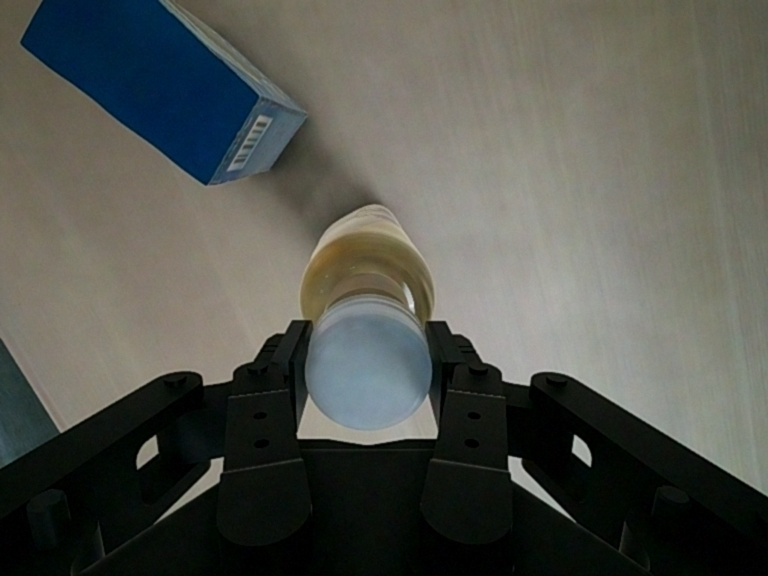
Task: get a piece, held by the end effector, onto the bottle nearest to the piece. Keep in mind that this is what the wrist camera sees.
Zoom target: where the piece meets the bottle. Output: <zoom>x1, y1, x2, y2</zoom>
<zoom>260, 260, 450, 450</zoom>
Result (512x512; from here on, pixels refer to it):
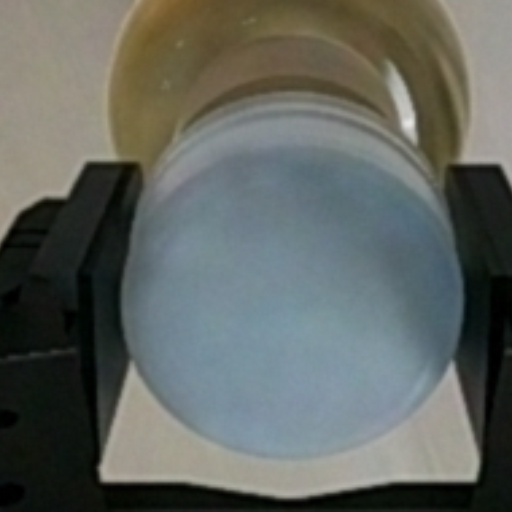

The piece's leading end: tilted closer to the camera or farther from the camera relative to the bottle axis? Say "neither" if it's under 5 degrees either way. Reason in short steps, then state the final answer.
Leading end at (292, 242)
20 mm back along its center line: (293, 316)
If it were straight, that would be at (293, 311)
The difference has a component of 4.5 px farther from the camera
At about 8.04 px/mm, that's 4.5 / 8.04 = 0.6 mm
Its tail end leans asin(0.6 / 20) = 2° that way, so its leading end points closer to the camera
Final answer: neither

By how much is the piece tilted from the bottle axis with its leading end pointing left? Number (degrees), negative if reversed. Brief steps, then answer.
Leading end at (292, 242)
20 mm back along its center line: (293, 316)
If it were straight, that would be at (293, 311)
The difference has a component of 0.2 px right
At about 8.81 px/mm, that's 0.2 / 8.81 = 0.0 mm
Its tail end leans asin(0.0 / 20) = 0° that way
Final answer: 0

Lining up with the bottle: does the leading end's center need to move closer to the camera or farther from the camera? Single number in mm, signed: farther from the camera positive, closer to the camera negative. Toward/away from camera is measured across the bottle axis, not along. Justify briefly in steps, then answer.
Leading end at (292, 242), bottle at (290, 199)
Gap along the axis ≈ 9.2 mm
Pushed straight on, it lands at (292, 215)
Its miss has a component of 16.0 px farther from the camera
Scale that way ≈ 6.85 px/mm
Offset = 16.0 / 6.85 = 2.3 mm
Final answer: -2.3
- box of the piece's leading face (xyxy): [133, 90, 450, 382]
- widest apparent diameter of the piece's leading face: 318 px
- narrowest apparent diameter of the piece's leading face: 290 px
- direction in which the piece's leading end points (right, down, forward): [-0.04, -0.29, 0.96]
